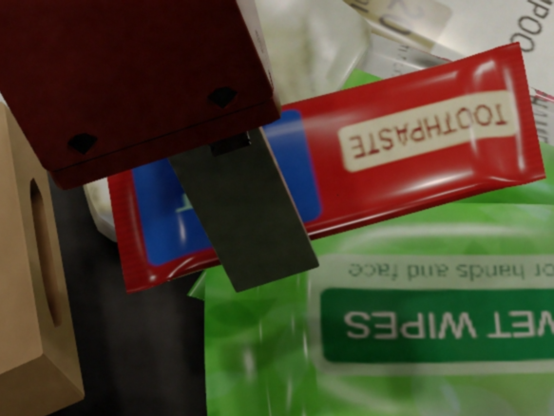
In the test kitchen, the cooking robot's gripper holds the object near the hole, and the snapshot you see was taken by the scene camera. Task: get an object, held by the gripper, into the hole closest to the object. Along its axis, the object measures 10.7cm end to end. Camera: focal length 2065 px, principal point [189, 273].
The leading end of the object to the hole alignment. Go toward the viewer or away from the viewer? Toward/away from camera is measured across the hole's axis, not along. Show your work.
Leading end at [113, 219], hole at [44, 251]
Gap along the axis ≈ 20.7 mm
Pushed straight in, it lands at [38, 254]
Its miss has a component of 6.9 px toward the viewer
Scale that way ≈ 1.22 px/mm
Offset = 6.9 / 1.22 = 5.7 mm
Answer: away
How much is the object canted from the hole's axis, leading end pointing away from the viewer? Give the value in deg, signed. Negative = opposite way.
-10
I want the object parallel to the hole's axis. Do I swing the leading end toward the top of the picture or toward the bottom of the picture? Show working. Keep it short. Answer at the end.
Leading end at [113, 219]
50 mm back along its center line: [312, 164]
If it were straight, that would be at [299, 134]
The difference has a component of 33.5 px toward the bottom of the picture
At about 4.2 px/mm, that's 33.5 / 4.2 = 8.0 mm
Its rear end leans asin(8.0 / 50) = 9° that way, so its leading end points toward the top of the picture
Answer: down
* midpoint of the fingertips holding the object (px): [254, 183]
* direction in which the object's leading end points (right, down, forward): [-0.96, 0.26, 0.06]
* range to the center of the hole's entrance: 51.1 cm
